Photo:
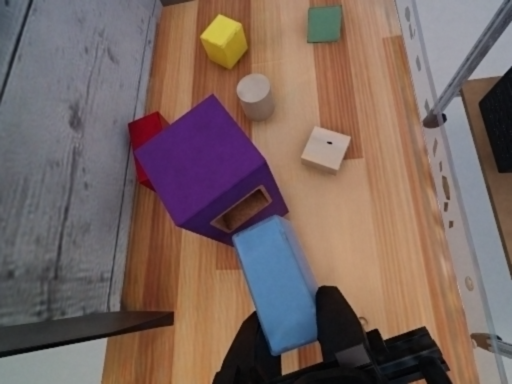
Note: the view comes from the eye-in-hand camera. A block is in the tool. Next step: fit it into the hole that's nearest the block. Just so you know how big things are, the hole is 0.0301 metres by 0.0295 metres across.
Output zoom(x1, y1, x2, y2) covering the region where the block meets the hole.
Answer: zoom(170, 130, 420, 380)
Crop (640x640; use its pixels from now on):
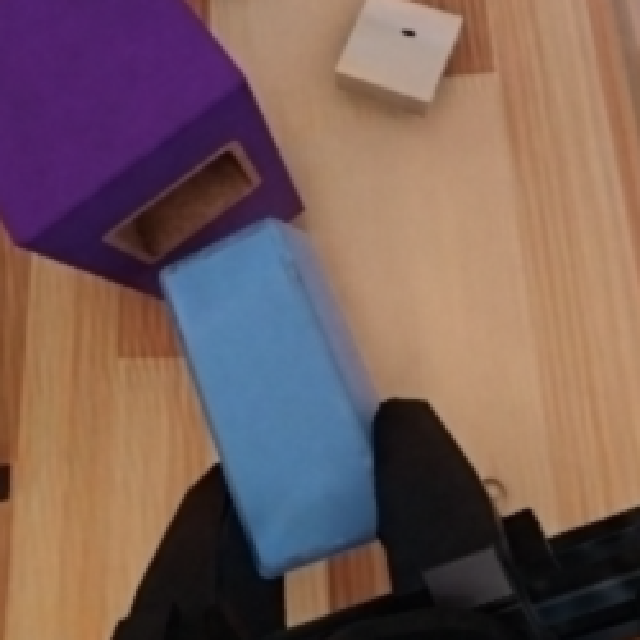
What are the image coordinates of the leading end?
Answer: (235, 249)
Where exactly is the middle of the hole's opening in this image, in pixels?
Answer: (189, 207)
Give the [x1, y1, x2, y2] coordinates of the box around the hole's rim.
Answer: [111, 147, 254, 258]
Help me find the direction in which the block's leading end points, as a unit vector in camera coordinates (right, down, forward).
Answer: [-0.35, -0.86, 0.36]
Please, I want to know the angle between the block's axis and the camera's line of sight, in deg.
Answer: 76
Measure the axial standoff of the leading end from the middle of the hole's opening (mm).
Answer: 13
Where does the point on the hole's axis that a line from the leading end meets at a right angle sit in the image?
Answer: (221, 254)
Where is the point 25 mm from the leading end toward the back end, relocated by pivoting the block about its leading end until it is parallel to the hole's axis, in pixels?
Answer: (302, 346)
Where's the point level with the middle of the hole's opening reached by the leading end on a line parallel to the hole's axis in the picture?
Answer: (203, 204)
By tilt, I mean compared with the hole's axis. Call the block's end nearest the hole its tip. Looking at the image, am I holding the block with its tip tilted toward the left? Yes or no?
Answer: No
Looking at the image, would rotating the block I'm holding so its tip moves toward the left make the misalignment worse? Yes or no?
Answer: No
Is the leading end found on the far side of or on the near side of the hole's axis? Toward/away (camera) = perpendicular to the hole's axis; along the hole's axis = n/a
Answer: far side
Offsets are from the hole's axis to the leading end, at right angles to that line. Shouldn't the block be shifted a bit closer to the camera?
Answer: Yes
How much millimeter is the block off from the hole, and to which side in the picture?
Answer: 3 mm to the right
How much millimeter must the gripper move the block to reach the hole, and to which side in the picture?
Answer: 3 mm to the left
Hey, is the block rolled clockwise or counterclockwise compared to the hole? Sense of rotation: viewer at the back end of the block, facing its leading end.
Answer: counterclockwise
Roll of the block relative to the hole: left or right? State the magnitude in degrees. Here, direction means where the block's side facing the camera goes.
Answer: 10 degrees left
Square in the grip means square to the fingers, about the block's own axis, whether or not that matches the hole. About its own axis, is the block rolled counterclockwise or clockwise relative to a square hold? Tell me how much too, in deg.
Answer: 1 degree counterclockwise
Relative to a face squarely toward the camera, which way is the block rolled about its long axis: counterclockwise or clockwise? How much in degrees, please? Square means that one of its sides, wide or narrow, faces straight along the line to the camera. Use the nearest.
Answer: 17 degrees counterclockwise
